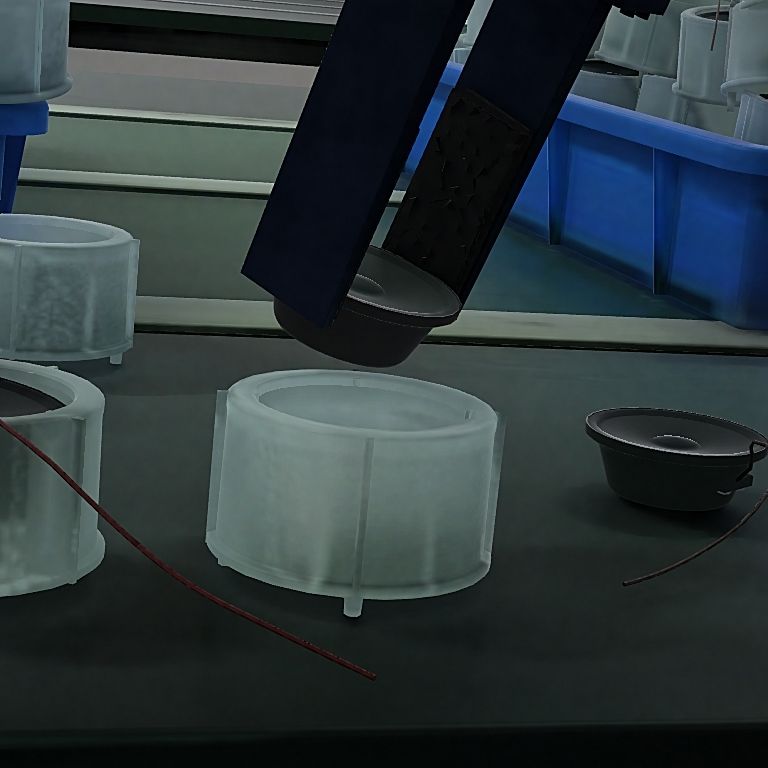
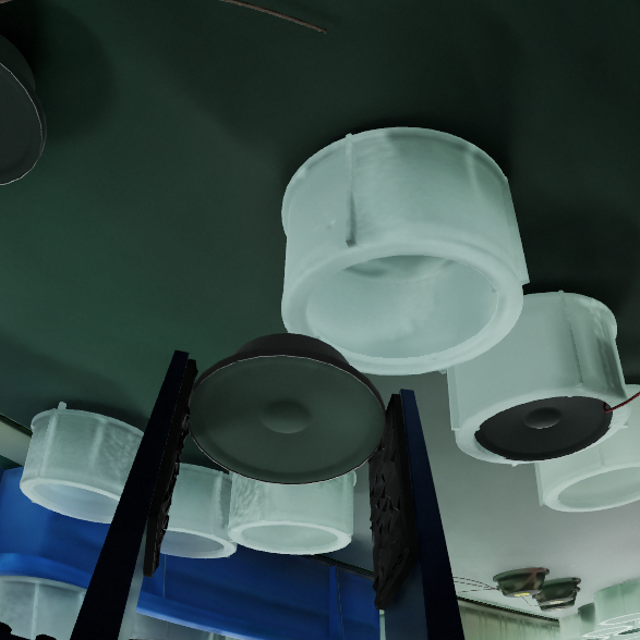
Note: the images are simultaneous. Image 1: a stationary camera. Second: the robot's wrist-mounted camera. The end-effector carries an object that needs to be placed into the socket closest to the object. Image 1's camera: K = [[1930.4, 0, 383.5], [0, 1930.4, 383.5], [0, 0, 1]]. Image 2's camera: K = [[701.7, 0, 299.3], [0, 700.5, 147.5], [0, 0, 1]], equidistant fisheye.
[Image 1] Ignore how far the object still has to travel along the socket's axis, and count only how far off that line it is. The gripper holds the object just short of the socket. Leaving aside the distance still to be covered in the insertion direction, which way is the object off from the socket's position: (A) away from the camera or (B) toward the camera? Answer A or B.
A

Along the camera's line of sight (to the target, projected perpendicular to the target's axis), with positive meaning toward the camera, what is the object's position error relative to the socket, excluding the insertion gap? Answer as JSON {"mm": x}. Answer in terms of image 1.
{"mm": -35}

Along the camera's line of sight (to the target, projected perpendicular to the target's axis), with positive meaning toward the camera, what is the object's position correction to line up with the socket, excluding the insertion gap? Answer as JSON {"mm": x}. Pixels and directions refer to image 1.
{"mm": 35}

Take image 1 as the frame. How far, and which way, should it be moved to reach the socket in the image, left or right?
7 mm right

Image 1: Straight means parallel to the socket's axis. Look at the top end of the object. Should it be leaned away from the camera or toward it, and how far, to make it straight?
Away from the camera, 7 degrees

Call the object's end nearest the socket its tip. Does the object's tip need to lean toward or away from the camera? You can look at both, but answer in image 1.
It needs to lean toward the camera.

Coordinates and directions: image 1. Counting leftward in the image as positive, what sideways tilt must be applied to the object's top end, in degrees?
15°

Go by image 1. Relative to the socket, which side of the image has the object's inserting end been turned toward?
Left
